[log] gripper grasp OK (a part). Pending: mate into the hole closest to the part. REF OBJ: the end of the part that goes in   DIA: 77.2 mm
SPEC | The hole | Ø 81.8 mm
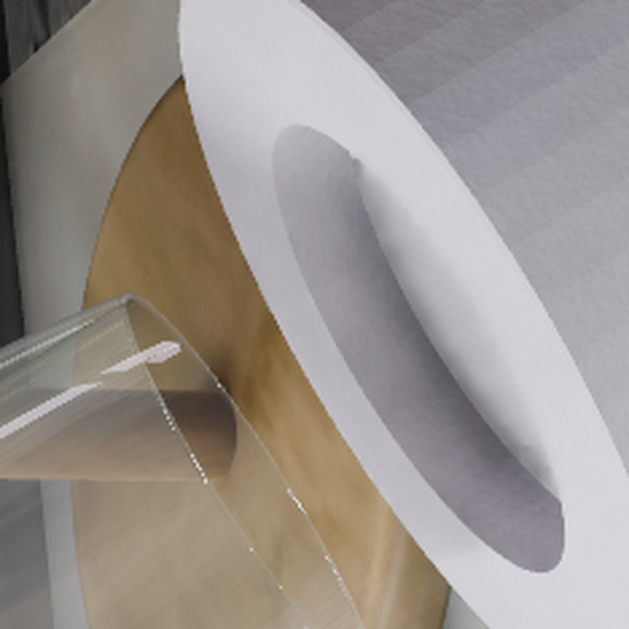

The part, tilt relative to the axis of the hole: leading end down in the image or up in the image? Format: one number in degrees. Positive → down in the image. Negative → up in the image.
-1
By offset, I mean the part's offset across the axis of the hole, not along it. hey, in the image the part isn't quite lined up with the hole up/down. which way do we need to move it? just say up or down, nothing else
up
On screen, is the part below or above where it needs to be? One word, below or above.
below
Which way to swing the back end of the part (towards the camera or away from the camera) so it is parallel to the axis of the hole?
Towards
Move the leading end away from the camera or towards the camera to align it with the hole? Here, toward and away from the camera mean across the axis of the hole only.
Towards
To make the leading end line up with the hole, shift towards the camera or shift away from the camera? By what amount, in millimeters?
12.4 mm towards
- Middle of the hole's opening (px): (415, 350)
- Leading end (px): (249, 485)
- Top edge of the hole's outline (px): (282, 129)
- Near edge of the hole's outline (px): (478, 311)
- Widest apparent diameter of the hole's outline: 517 px
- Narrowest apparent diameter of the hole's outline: 140 px
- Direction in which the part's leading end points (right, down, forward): [0.82, -0.52, 0.23]
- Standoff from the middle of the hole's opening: 31.5 mm
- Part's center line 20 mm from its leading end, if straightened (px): (143, 549)
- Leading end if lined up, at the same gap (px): (250, 450)
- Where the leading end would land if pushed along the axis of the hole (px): (413, 386)
